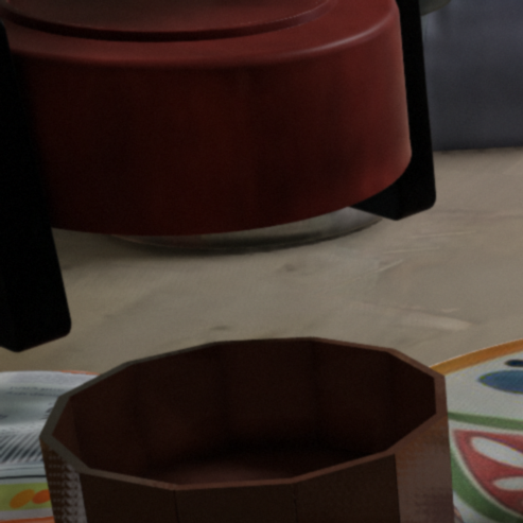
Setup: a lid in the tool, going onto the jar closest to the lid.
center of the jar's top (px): [251, 404]
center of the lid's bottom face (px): [187, 155]
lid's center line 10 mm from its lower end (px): [178, 77]

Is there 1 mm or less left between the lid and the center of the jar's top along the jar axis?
no
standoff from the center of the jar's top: 27.1 mm
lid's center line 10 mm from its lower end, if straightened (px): [177, 75]
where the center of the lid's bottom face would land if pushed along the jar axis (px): [213, 355]

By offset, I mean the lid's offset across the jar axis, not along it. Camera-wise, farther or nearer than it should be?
Farther

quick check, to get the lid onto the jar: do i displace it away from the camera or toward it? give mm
toward the camera, 19.3 mm

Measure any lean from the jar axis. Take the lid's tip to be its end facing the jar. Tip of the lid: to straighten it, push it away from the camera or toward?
Toward

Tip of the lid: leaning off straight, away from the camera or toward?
Away

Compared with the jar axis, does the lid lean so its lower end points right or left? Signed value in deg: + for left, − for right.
1
